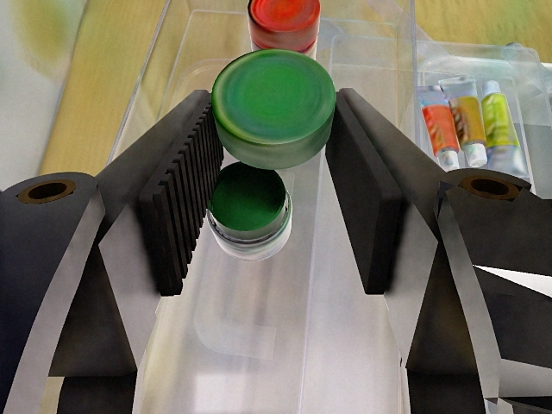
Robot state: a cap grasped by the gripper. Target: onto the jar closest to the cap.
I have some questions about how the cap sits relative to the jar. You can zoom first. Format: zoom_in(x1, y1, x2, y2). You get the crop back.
zoom_in(140, 70, 390, 320)
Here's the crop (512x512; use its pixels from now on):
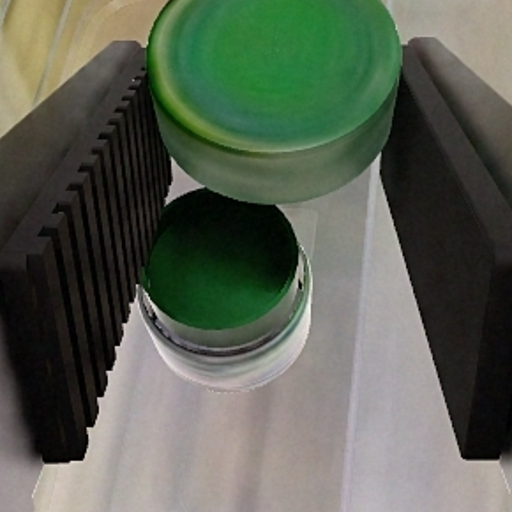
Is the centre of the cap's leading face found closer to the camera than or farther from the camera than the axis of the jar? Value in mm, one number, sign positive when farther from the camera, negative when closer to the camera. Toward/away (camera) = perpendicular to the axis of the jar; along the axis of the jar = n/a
7.8
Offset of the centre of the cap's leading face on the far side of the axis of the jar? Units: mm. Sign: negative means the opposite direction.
7.8
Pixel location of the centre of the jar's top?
(217, 254)
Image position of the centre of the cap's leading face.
(275, 104)
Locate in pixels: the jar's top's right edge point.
(298, 245)
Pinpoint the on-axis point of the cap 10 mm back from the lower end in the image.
(273, 55)
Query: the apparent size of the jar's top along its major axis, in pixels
162
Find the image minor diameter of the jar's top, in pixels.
143
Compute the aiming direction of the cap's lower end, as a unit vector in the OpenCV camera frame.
[0.02, 0.43, 0.90]
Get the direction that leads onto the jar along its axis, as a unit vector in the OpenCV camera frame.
[0.02, 0.42, 0.91]
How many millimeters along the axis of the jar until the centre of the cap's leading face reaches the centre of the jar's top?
29.4 mm
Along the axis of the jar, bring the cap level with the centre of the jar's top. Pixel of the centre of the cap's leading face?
(279, 208)
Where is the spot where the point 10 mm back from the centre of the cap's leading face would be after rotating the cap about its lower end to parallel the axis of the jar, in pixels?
(273, 56)
